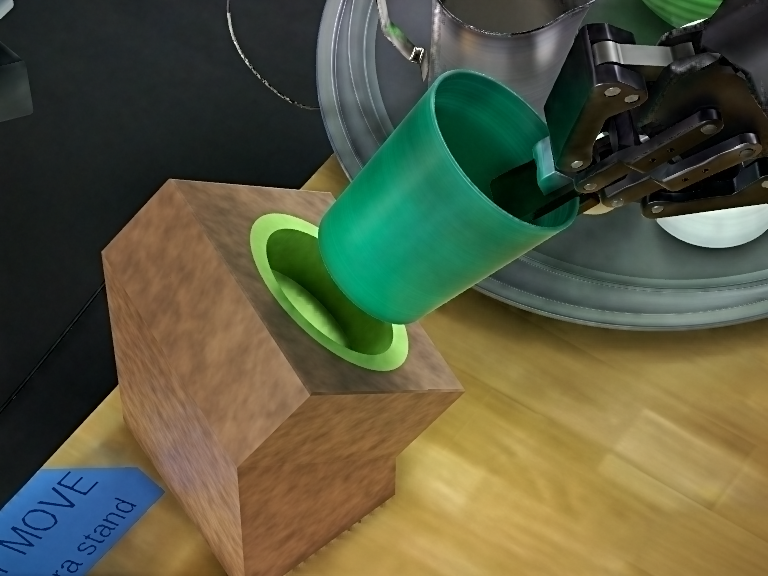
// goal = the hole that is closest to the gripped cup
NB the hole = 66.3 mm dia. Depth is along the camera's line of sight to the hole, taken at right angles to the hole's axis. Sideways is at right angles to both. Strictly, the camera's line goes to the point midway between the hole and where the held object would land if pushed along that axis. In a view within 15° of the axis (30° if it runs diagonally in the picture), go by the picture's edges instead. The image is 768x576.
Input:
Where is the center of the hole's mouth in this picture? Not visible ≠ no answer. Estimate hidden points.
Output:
(330, 291)
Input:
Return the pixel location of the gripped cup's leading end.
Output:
(370, 267)
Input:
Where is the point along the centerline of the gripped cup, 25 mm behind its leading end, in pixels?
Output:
(410, 233)
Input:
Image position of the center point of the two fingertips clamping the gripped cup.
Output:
(509, 209)
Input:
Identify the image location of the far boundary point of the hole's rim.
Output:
(355, 266)
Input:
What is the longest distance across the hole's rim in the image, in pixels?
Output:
164 px
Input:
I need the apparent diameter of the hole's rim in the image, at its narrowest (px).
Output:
71 px
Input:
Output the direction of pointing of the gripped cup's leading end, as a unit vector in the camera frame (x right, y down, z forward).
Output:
[-0.63, 0.55, 0.55]
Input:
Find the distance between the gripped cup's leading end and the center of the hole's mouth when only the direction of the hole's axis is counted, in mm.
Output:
21.2 mm
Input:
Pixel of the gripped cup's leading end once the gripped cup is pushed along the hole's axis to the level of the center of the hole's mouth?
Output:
(336, 301)
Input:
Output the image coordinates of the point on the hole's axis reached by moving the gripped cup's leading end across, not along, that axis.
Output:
(364, 257)
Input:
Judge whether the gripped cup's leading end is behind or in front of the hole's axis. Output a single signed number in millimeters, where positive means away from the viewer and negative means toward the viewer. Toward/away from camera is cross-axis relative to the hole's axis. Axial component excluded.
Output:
-3.0
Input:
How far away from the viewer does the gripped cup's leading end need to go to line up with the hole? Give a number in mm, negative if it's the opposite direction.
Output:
3.0
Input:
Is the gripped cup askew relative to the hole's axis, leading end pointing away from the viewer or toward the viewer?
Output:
away
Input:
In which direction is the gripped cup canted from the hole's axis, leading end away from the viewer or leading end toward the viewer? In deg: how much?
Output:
away, 9 degrees
